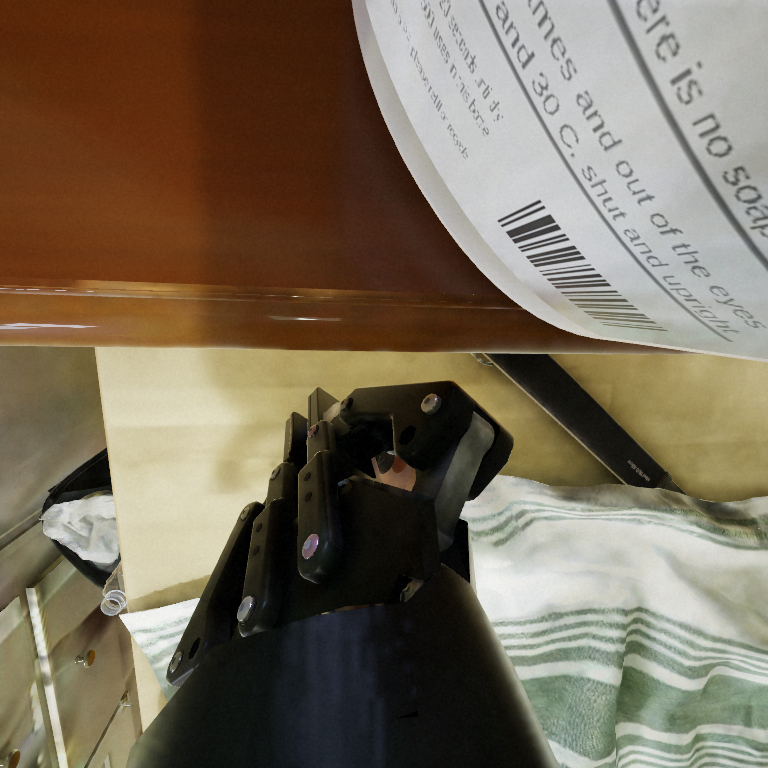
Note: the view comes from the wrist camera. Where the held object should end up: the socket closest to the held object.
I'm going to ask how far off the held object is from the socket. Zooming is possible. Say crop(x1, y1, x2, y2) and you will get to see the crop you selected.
crop(340, 410, 440, 510)
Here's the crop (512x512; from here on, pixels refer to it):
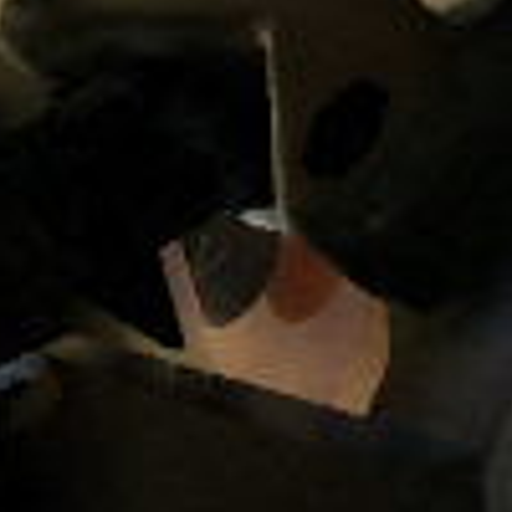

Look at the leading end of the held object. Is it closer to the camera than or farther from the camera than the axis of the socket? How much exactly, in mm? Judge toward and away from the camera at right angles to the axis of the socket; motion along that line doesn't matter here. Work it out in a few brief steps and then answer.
Leading end at (247, 276), socket at (307, 252)
Gap along the axis ≈ 3.9 mm
Pushed straight in, it lands at (277, 286)
Its miss has a component of 18.3 px farther from the camera
Scale that way ≈ 5.07 px/mm
Offset = 18.3 / 5.07 = 3.6 mm
=> Farther, 3.6 mm

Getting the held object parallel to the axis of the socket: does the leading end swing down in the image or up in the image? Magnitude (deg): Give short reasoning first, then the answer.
Leading end at (247, 276)
10 mm back along its center line: (178, 231)
If it were straight, that would be at (170, 249)
The difference has a component of 19.3 px up in the image
At about 9.79 px/mm, that's 19.3 / 9.79 = 2.0 mm
Its back end leans asin(2.0 / 10) = 12° that way, so its leading end points down in the image
=> Up, 12 deg
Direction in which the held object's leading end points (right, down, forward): [0.73, 0.55, 0.41]
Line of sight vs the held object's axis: 59 deg
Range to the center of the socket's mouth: 21.3 cm
